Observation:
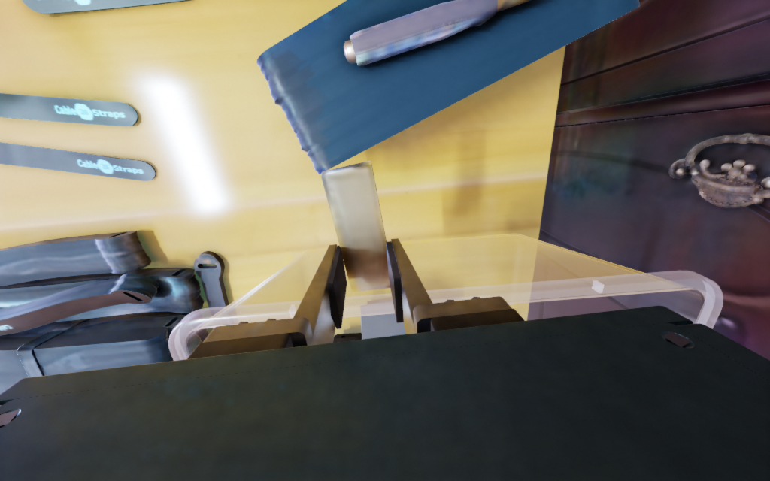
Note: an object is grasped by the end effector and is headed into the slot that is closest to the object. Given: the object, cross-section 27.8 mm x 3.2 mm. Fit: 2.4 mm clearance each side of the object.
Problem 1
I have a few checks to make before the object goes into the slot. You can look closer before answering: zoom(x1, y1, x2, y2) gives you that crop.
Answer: zoom(220, 160, 510, 450)
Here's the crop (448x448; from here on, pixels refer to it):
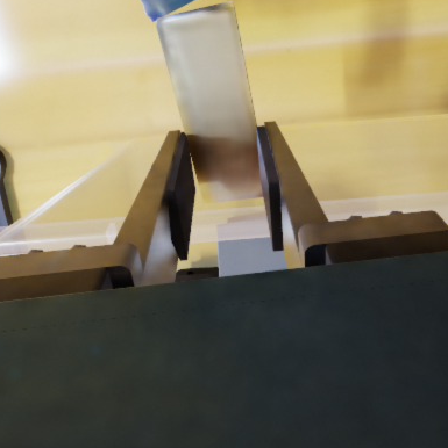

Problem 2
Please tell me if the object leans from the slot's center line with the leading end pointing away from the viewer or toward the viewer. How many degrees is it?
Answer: Toward, 4°

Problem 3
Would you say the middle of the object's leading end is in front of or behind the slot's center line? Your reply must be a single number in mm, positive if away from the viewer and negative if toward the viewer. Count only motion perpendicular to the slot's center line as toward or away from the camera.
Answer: 2.7

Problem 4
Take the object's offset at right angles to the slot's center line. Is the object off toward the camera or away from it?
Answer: away

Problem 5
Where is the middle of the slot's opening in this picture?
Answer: (260, 279)

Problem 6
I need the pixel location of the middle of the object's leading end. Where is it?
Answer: (237, 198)

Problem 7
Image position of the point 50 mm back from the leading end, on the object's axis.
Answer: (216, 106)

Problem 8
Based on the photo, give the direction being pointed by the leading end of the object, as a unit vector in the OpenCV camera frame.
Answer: [0.11, 0.74, 0.66]

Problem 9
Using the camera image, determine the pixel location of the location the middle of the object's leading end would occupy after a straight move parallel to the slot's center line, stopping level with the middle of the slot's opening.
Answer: (264, 272)

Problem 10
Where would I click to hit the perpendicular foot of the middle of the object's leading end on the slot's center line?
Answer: (232, 206)

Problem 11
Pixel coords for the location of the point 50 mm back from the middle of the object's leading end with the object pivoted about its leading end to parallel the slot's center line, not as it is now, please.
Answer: (207, 117)
